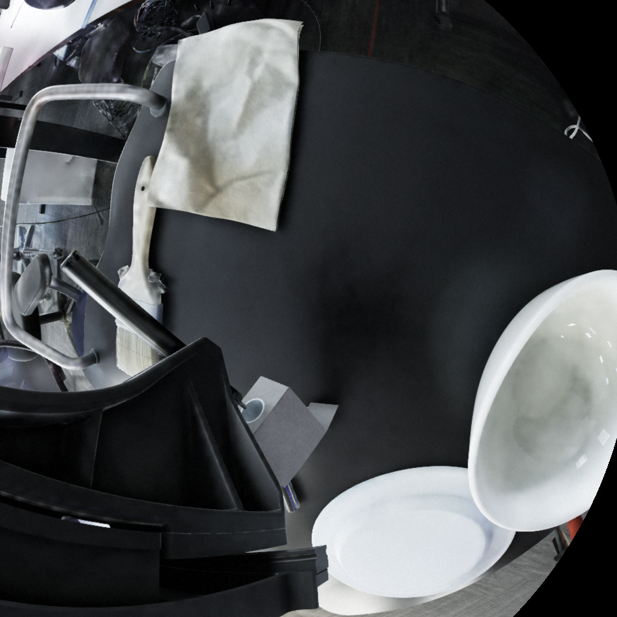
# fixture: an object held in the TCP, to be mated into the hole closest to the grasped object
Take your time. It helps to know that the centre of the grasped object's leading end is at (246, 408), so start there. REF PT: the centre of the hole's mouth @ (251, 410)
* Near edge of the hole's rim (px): (258, 416)
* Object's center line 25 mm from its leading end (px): (215, 383)
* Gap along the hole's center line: 0.03 cm
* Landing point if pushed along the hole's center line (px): (246, 408)
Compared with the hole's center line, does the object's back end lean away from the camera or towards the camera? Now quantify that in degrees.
4 degrees towards
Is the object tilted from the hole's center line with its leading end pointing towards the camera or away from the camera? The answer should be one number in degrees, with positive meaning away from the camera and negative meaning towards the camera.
4
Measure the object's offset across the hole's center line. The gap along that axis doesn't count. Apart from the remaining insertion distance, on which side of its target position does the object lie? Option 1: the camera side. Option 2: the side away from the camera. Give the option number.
2
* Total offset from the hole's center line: 0.40 cm
